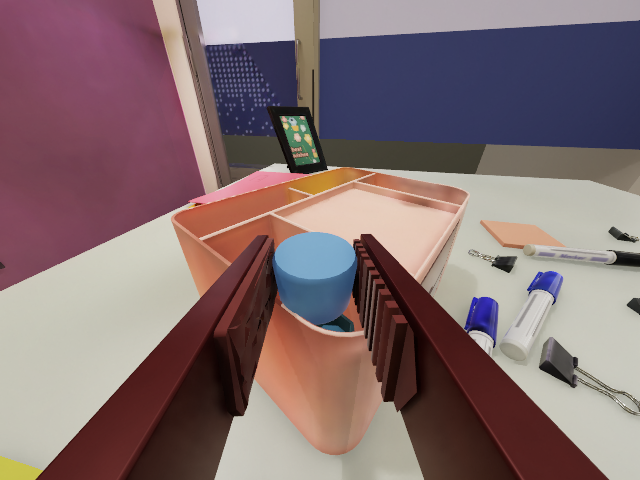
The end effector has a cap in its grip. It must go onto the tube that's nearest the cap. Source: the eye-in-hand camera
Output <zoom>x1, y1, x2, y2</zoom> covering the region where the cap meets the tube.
<zoom>230, 210, 410, 390</zoom>
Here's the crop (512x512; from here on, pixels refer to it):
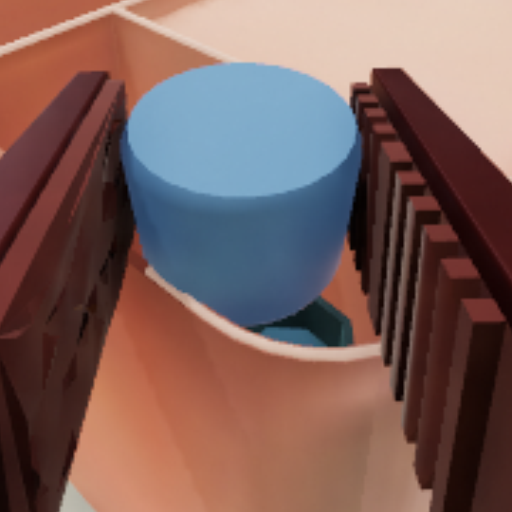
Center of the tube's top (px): [290, 340]
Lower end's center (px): [243, 247]
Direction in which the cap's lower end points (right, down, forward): [-0.01, 0.85, 0.53]
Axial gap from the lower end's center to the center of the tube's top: 19.7 mm
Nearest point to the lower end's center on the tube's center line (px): [296, 245]
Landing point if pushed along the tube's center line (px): [243, 342]
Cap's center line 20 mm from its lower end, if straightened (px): [243, 123]
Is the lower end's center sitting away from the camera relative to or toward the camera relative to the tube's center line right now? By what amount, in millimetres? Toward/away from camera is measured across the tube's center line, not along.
Toward, 0.7 mm
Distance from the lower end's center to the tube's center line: 7.1 mm
